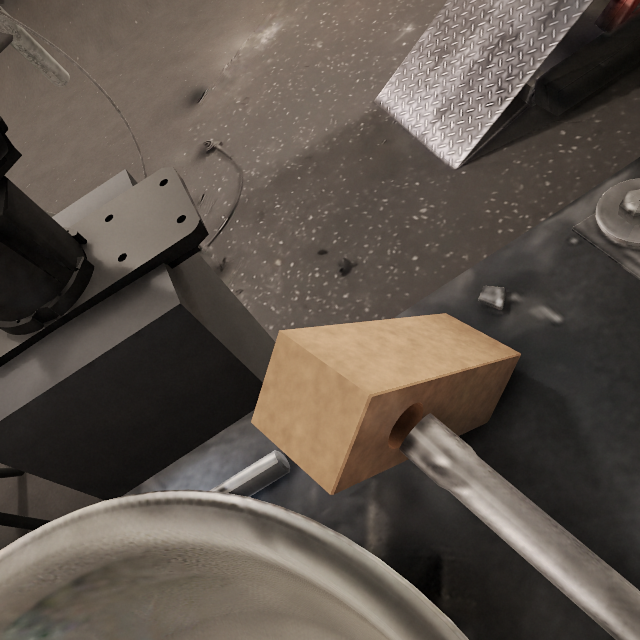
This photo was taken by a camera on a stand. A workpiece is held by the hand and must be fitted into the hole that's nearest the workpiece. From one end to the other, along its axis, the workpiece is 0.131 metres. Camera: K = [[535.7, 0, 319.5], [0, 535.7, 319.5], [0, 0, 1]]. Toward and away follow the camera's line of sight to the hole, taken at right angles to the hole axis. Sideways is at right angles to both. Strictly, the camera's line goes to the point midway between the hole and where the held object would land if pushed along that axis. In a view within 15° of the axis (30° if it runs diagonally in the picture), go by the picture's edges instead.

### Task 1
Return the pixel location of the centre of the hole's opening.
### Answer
(406, 426)
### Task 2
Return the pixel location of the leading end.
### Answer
(415, 432)
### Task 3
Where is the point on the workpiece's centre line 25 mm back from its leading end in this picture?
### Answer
(493, 499)
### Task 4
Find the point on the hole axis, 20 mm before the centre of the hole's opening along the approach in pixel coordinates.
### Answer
(469, 471)
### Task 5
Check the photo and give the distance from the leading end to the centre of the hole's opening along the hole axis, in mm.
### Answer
3.0
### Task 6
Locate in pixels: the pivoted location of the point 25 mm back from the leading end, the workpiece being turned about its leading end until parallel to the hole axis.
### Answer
(497, 491)
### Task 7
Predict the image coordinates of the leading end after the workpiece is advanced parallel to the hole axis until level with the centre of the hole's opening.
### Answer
(406, 425)
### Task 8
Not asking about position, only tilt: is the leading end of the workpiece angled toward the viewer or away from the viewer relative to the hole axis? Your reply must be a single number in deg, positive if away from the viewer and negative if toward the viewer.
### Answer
-12
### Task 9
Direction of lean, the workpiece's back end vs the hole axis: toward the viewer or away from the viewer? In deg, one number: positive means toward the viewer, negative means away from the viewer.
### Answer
-12
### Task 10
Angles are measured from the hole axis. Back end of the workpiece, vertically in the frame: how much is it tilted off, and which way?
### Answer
5°, down
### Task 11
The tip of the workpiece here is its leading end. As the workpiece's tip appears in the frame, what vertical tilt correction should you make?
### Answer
Tip tilted down
